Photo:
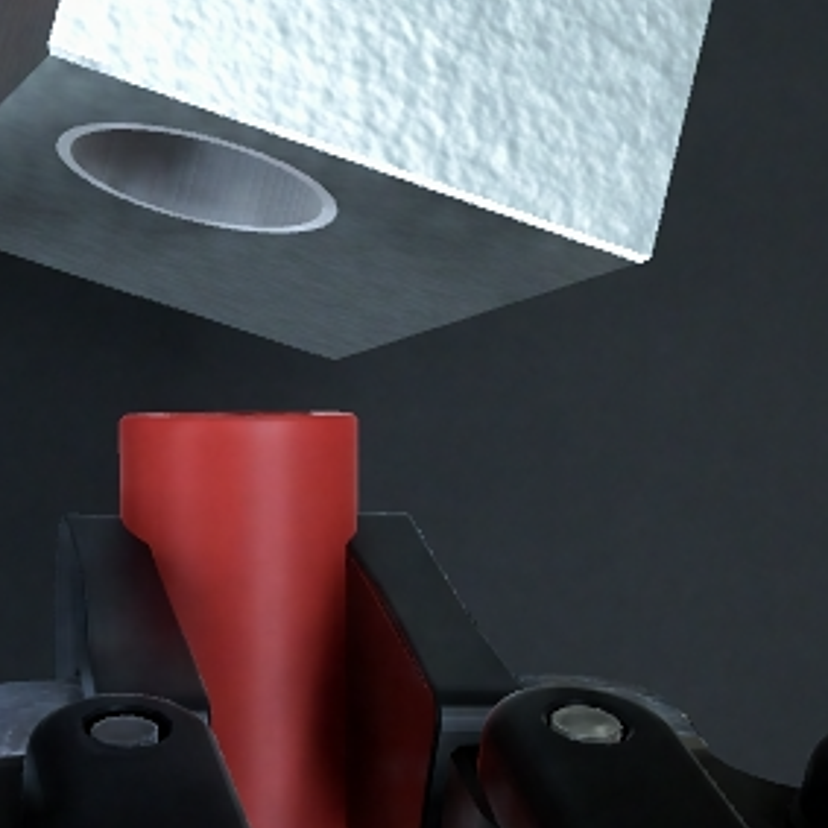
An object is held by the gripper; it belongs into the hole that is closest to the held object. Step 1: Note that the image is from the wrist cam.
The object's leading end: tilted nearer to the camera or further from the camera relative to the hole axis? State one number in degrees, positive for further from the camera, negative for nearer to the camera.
-12.1
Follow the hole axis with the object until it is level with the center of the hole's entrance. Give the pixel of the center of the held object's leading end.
[305, 151]
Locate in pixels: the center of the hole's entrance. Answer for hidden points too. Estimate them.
[195, 180]
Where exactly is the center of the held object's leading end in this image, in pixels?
[237, 414]
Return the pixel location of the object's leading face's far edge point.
[229, 411]
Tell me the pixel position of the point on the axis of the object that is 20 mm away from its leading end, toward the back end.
[238, 659]
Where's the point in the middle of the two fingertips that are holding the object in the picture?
[225, 618]
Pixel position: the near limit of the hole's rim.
[203, 139]
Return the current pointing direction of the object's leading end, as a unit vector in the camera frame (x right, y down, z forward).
[-0.01, -1.00, -0.09]
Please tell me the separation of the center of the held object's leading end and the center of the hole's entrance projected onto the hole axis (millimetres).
22.5
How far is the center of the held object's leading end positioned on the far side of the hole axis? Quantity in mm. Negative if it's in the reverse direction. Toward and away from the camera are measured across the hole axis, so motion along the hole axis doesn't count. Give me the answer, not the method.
-14.8
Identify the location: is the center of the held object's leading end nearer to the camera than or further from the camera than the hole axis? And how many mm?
14.8 mm nearer
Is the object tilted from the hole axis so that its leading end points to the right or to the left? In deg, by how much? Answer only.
14.8° left
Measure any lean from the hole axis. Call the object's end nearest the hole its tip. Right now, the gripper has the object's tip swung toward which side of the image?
Left
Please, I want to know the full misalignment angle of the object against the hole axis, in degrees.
19.0
